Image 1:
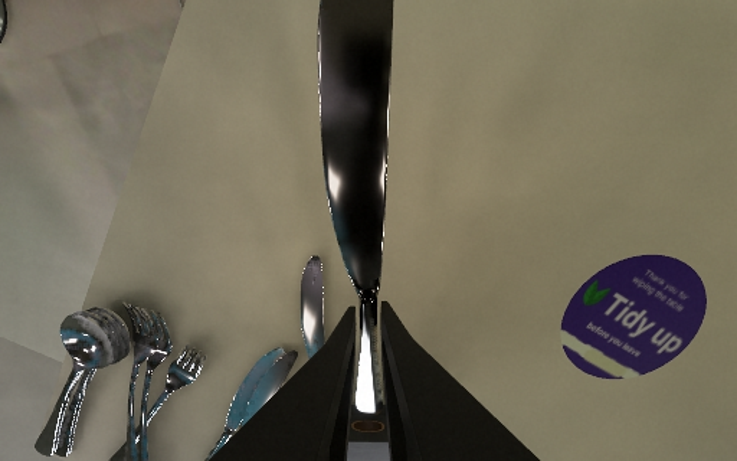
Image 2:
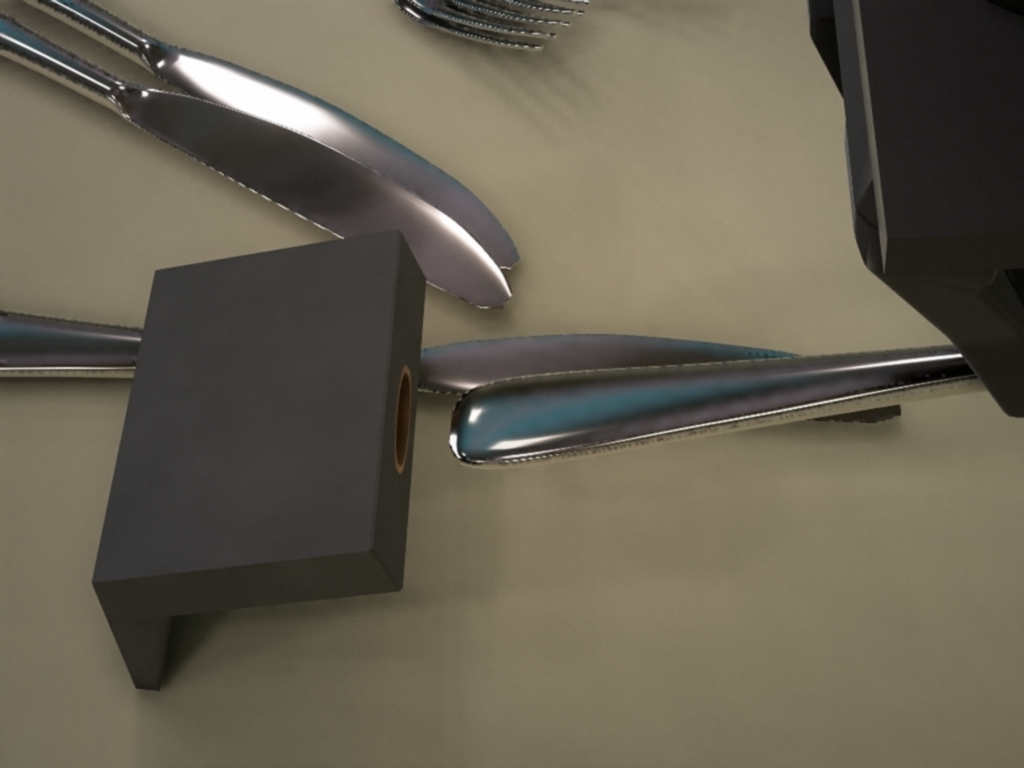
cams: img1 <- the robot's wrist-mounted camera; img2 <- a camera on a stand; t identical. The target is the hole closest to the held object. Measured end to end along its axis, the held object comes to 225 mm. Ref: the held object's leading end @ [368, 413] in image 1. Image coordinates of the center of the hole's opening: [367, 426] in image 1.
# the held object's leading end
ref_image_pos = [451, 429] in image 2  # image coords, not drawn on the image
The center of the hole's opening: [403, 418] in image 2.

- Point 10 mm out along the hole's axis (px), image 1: [367, 419]
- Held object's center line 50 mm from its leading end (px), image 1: [368, 374]
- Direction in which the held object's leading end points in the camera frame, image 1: [0.00, 0.85, 0.53]
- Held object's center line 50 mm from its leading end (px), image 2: [733, 395]
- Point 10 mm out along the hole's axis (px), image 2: [457, 411]
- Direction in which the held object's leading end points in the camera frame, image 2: [-0.96, 0.12, 0.25]
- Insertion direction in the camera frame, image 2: [-0.96, 0.13, 0.24]
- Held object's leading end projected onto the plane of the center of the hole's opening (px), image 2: [411, 434]
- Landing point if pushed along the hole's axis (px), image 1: [368, 418]

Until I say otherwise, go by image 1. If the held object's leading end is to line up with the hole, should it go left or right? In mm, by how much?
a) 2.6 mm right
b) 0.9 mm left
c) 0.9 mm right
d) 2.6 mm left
b

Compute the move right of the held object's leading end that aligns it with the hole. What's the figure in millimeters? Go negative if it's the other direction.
-0.9

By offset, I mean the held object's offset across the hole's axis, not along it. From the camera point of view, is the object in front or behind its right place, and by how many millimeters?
Behind, 4.4 mm

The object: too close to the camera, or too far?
Too far

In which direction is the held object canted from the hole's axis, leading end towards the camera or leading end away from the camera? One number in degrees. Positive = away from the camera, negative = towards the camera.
0

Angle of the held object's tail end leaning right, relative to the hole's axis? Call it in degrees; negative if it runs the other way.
1

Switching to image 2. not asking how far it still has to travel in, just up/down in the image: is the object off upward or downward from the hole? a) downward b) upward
a

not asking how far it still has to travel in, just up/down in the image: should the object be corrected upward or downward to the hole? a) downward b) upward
b
